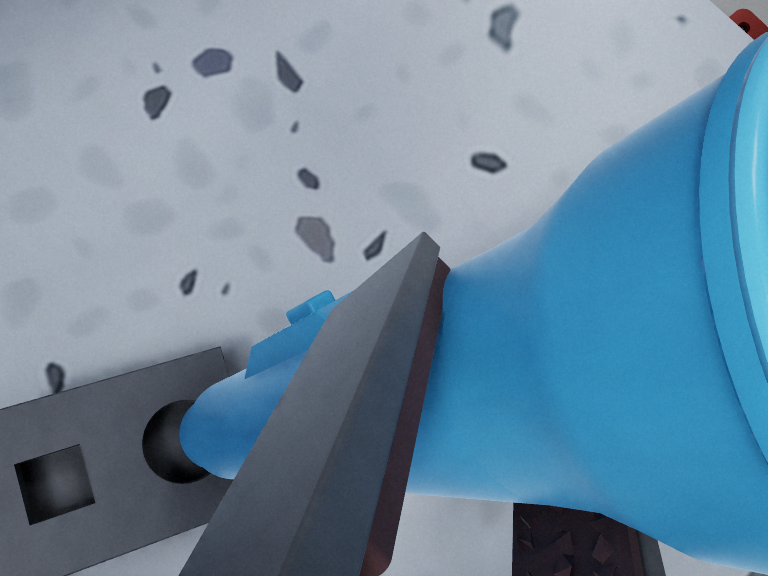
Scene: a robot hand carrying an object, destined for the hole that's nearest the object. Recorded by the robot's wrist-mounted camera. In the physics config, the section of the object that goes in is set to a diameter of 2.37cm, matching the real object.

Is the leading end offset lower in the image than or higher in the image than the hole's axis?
higher
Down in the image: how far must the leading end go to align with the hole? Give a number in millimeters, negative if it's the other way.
2.6
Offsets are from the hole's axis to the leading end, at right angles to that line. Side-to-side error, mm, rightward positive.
8.6 mm
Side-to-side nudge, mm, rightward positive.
-8.6 mm
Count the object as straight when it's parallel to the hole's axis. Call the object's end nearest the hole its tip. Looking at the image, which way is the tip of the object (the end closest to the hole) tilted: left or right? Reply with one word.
left
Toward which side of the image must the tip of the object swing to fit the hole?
Right
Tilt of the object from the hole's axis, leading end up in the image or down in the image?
down
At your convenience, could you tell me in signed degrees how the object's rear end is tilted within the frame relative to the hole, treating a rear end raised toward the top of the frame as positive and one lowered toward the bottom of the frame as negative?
+2°
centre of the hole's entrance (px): [185, 441]
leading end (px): [214, 432]
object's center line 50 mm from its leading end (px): [270, 421]
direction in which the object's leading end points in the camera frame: [-0.49, 0.23, 0.84]
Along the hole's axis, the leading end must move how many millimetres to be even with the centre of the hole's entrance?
Can't tell exactly when looking along the axis: roughly 0 to 17 mm. A look from the side would settle it.
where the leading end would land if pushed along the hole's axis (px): [213, 432]
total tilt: 12°
